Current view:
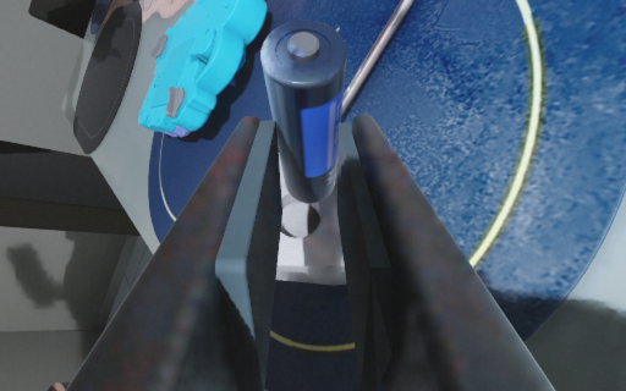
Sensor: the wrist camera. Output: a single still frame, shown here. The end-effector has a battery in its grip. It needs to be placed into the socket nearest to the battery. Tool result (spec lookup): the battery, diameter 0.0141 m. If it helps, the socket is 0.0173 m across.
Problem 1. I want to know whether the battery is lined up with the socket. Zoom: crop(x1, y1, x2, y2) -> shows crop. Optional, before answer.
crop(180, 10, 470, 300)
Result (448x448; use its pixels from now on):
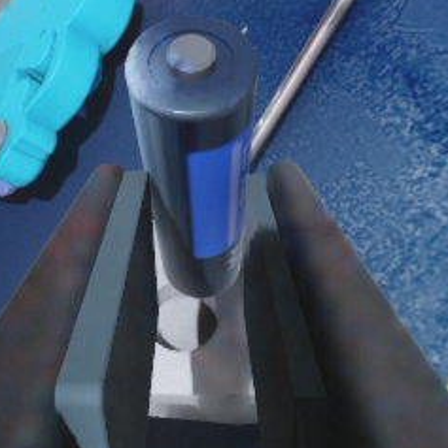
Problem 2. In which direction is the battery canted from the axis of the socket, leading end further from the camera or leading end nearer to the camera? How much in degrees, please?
4 deg nearer
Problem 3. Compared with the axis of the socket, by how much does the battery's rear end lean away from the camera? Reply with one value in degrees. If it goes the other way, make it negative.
4
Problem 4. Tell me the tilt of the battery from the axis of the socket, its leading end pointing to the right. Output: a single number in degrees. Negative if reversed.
-1
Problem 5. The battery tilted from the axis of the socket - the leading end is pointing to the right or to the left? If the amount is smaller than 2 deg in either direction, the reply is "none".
none
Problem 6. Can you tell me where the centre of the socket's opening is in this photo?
(181, 315)
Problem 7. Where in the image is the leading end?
(201, 264)
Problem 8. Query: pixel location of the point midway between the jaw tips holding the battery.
(198, 244)
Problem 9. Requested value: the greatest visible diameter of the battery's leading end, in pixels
77
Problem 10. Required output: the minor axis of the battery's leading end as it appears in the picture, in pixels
69
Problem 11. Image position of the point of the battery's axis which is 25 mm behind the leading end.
(197, 188)
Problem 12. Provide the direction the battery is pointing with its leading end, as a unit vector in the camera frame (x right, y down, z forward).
[0.02, 0.40, 0.92]
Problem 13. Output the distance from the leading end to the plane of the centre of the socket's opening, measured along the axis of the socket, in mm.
33.0
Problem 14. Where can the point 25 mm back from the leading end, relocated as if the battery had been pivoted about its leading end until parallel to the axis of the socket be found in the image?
(197, 199)
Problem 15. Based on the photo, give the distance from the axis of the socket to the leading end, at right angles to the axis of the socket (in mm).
5.4
